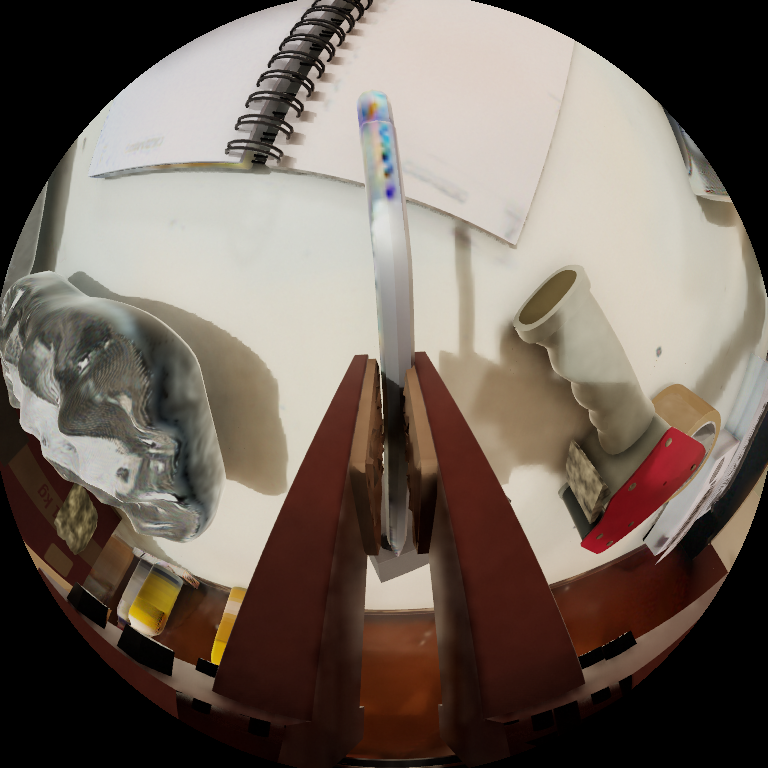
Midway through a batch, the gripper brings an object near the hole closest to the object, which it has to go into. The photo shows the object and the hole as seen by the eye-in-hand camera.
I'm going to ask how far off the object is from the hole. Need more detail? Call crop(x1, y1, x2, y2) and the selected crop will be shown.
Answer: crop(350, 510, 450, 610)
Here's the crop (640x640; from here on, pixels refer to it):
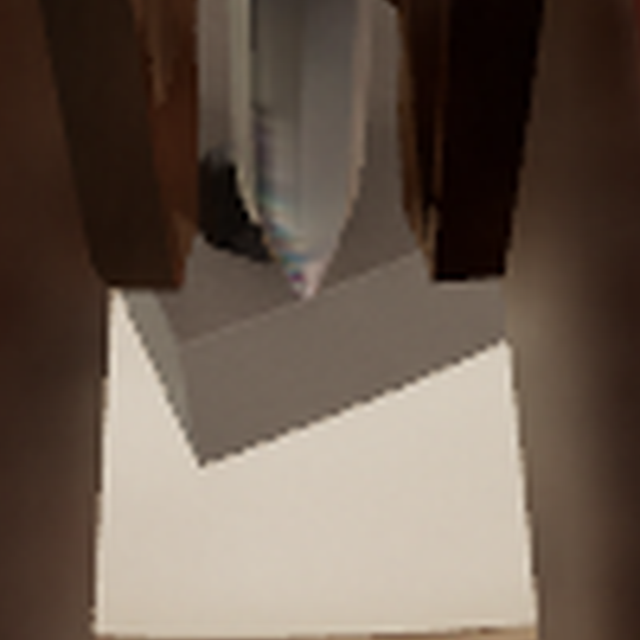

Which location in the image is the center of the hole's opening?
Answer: [265, 194]

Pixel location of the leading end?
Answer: [304, 290]

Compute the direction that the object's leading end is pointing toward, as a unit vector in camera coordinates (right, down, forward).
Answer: [0.05, 0.90, 0.44]

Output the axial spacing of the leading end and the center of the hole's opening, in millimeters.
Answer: 1.0 mm

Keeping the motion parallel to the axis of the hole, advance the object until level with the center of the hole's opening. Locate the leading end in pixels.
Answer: [305, 296]

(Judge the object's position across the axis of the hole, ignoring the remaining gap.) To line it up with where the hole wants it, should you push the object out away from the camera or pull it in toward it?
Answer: Push out

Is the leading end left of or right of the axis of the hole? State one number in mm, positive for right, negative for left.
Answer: 2.3
